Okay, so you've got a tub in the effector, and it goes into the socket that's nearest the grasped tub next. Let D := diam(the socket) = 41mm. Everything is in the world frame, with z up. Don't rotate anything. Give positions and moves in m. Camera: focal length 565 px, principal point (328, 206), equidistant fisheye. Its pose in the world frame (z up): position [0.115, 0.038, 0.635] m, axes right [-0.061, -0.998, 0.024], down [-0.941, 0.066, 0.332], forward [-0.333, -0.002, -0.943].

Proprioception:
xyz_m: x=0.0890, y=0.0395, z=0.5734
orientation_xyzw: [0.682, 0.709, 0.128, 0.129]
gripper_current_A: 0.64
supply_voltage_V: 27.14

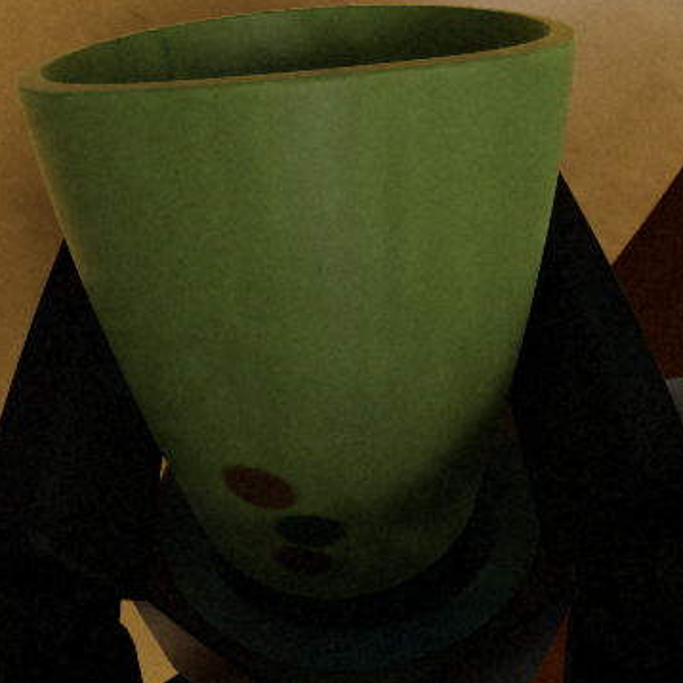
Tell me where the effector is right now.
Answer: x=0.0890, y=0.0395, z=0.5734
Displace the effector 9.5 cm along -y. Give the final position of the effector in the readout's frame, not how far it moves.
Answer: x=0.0890, y=-0.0555, z=0.5734
